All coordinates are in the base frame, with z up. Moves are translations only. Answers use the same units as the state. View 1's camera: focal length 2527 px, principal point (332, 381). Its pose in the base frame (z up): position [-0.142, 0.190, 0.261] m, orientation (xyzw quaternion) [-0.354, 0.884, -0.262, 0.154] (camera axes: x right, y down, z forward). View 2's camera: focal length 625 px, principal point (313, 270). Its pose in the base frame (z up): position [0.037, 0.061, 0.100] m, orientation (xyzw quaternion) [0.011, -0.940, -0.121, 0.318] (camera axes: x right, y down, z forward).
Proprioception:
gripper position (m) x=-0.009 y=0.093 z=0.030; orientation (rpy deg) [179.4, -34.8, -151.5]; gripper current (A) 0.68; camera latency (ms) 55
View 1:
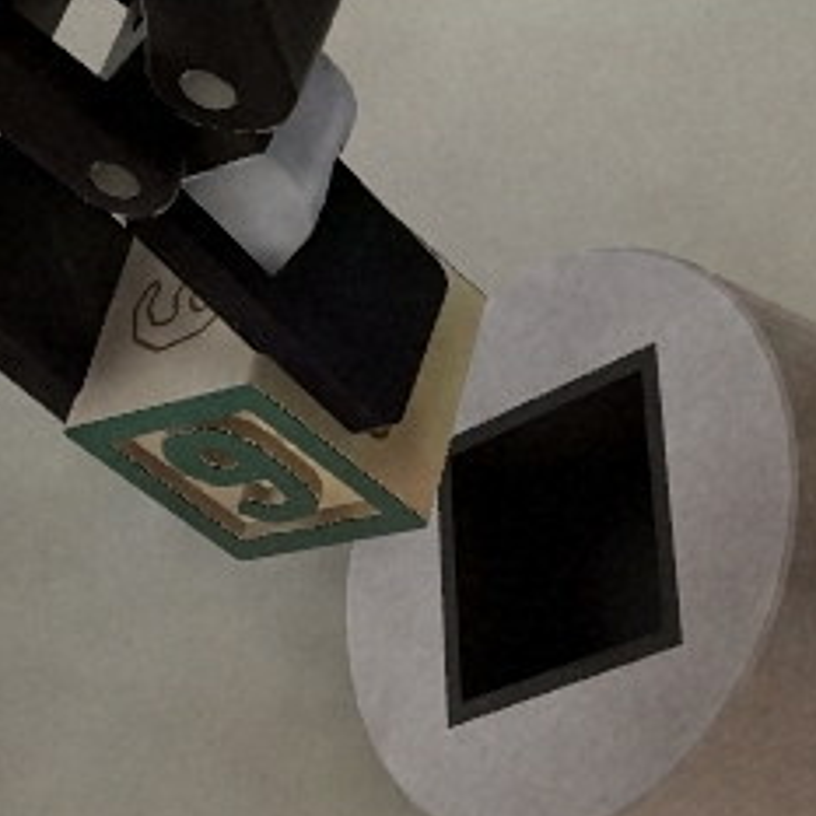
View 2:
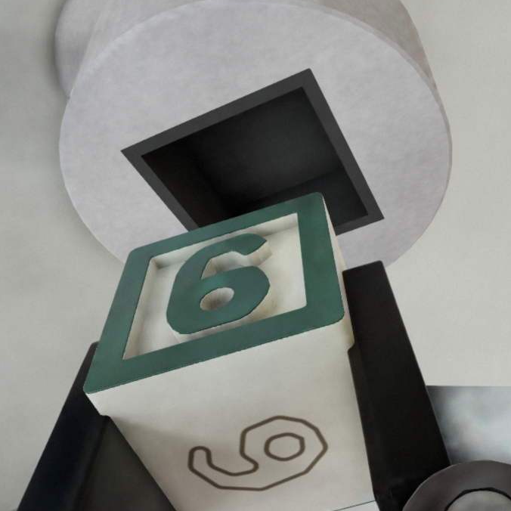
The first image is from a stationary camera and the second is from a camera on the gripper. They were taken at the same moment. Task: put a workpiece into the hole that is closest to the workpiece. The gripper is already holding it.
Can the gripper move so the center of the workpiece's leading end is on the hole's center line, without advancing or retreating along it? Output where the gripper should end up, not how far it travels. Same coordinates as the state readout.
x=-0.011 y=0.097 z=0.028
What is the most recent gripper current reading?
0.68 A
